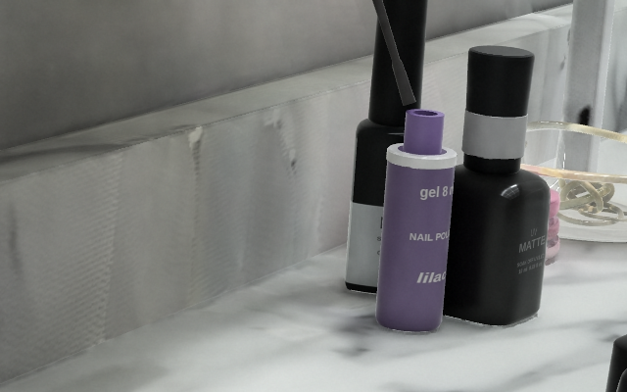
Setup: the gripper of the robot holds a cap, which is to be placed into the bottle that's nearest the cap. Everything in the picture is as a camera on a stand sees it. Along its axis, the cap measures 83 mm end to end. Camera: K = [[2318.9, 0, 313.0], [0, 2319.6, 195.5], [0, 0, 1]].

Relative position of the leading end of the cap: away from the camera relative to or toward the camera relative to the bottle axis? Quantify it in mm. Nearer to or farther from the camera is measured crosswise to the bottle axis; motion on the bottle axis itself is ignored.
toward, 0.9 mm
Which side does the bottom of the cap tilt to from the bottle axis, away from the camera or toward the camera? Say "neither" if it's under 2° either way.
toward
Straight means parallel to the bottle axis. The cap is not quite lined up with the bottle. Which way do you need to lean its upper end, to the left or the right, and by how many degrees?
To the right, 22°
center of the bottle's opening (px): [425, 113]
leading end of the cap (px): [409, 103]
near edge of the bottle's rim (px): [425, 115]
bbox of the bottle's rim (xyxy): [412, 110, 437, 115]
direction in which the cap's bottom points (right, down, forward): [0.30, 0.95, 0.07]
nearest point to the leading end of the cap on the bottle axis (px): [425, 104]
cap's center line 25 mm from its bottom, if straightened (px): [416, 17]
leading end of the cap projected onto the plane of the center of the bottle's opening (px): [408, 112]
